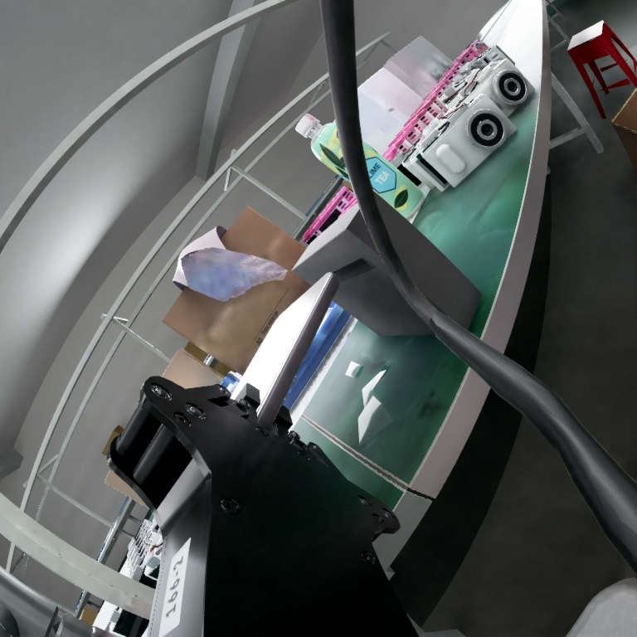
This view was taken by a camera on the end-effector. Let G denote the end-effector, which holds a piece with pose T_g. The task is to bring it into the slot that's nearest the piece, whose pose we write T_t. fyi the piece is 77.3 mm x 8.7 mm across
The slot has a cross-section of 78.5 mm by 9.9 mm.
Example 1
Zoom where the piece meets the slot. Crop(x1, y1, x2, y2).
crop(200, 200, 430, 430)
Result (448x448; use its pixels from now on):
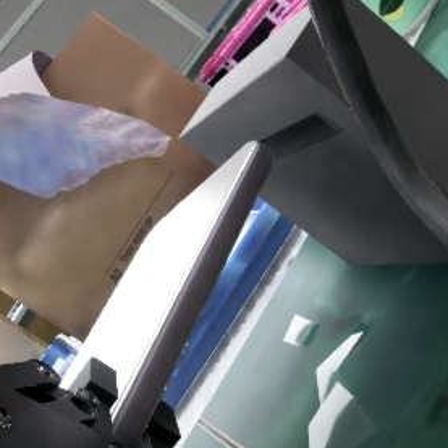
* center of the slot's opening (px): (276, 146)
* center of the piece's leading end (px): (208, 192)
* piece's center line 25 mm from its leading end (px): (180, 244)
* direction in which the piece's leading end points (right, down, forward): [0.35, -0.71, 0.61]
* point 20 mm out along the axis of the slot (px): (248, 190)
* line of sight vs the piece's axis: 50°
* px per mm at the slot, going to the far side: 1.0
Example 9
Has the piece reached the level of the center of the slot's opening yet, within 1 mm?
no
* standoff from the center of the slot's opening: 29 mm
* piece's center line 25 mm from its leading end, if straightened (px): (170, 252)
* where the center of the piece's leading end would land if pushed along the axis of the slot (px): (251, 127)
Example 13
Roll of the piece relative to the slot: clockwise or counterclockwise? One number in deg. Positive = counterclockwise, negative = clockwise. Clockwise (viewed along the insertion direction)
0
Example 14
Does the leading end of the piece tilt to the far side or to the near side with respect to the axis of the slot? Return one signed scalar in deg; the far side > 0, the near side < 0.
24
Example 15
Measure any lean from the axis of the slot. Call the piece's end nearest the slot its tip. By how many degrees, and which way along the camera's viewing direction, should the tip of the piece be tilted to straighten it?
24° toward the camera
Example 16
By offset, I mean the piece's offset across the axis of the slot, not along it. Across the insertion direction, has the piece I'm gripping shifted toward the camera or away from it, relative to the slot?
It has shifted toward the camera.
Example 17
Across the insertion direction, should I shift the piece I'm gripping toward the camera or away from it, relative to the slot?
I should shift it away from the camera.
